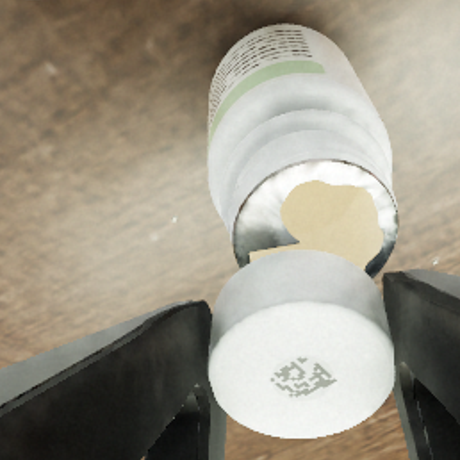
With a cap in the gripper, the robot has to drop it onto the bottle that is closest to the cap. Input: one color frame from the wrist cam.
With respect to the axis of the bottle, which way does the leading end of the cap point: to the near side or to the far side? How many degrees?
Far side, 5°

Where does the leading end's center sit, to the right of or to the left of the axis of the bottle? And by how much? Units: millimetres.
Left, 4.7 mm

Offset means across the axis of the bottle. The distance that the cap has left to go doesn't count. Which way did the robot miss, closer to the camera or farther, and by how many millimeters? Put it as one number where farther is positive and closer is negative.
+12.2 mm

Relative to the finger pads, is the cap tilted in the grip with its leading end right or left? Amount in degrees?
0°

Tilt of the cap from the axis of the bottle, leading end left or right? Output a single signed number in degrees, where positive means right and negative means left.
3

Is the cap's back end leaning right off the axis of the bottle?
No

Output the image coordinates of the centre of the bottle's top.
(316, 241)

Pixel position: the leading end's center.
(299, 324)

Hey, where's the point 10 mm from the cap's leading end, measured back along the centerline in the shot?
(301, 370)

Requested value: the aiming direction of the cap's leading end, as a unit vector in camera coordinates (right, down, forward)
[-0.02, -0.66, 0.75]

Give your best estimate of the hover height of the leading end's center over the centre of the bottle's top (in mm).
2.3 mm

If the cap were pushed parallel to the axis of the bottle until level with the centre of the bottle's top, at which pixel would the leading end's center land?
(297, 314)
